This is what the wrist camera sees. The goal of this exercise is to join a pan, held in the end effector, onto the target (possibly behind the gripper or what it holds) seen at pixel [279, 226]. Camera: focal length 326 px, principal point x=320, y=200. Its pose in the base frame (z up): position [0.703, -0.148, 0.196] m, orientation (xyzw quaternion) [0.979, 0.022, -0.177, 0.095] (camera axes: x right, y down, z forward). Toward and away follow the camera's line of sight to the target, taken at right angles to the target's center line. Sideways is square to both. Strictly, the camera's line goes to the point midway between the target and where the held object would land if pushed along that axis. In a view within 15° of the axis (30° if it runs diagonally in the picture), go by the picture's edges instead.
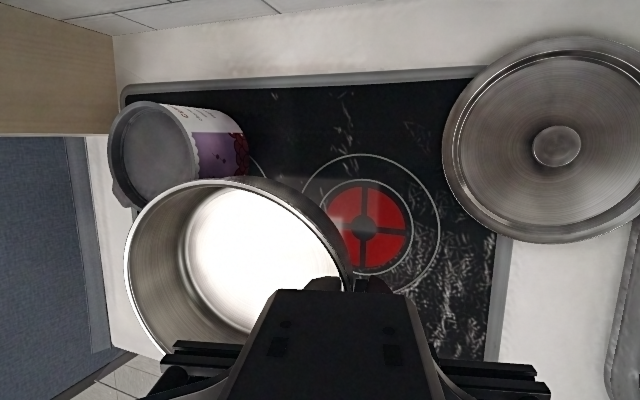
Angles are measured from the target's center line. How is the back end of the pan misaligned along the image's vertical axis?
Tilted down

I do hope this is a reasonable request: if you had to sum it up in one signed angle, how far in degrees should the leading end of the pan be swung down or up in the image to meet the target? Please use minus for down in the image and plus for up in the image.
-9°

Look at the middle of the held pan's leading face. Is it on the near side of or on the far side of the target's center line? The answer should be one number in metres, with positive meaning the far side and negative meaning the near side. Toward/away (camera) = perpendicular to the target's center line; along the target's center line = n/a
-0.0198

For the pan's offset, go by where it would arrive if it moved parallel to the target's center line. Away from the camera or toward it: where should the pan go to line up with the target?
Away from it

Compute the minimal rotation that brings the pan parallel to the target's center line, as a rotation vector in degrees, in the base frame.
[-6, -7, 0]

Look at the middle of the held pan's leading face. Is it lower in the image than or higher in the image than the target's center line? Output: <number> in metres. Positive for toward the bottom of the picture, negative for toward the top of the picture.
+0.0134

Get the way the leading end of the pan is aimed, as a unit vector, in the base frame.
[-0.12, 0.10, -0.99]

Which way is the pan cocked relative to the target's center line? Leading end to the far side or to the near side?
Far side

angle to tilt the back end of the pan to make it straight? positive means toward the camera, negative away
-3°

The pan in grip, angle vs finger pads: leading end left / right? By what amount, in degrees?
Right, 7 degrees

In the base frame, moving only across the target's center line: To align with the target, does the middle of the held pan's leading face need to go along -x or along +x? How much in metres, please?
-x, 0.0239 m

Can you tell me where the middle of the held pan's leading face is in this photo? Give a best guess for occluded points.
x=260, y=266

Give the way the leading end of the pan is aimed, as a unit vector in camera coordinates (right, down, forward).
[0.23, -0.29, 0.93]

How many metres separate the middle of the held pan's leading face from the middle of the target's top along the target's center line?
0.0654 m

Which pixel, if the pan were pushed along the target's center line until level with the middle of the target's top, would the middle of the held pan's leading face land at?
x=312, y=229

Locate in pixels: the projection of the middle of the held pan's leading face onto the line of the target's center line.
x=218, y=259
